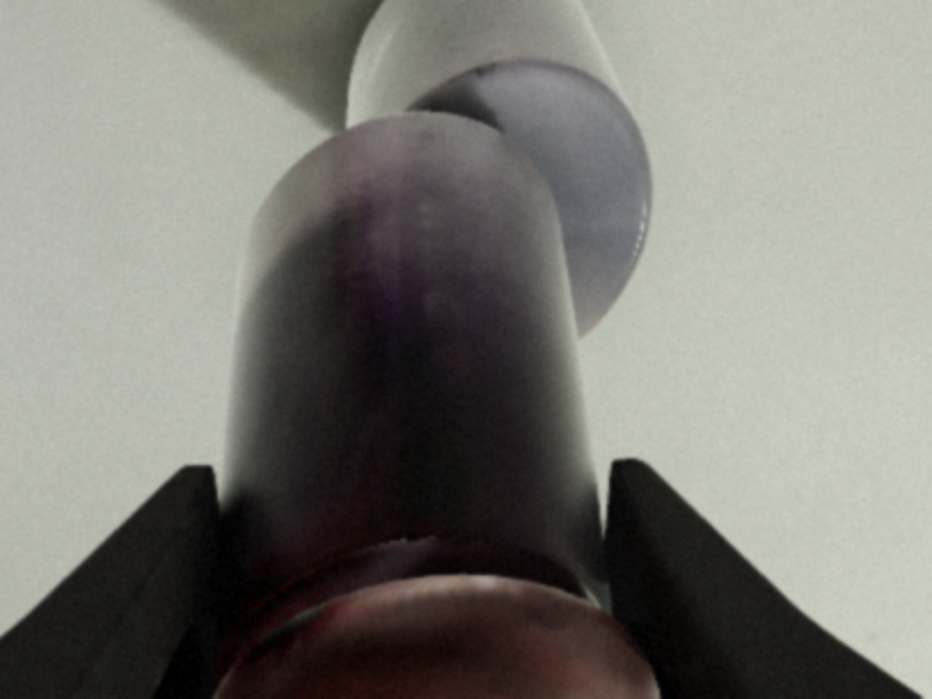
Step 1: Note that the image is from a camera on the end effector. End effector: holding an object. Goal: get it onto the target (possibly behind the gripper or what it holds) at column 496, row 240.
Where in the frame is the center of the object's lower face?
[397, 279]
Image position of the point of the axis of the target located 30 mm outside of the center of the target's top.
[523, 385]
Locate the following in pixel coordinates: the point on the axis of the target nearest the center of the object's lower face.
[499, 256]
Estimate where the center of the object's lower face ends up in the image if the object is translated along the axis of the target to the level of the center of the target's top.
[396, 262]
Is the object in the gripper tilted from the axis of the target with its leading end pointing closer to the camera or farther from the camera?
Closer
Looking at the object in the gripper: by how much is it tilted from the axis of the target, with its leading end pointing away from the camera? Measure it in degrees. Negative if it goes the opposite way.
-4.8
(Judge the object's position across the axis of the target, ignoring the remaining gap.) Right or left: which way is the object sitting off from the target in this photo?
left
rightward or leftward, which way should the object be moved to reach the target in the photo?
rightward
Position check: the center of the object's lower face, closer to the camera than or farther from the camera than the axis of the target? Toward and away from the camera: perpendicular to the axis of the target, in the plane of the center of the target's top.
Farther
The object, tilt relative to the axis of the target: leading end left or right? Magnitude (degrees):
0.7° right
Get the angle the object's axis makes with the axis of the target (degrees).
4.8
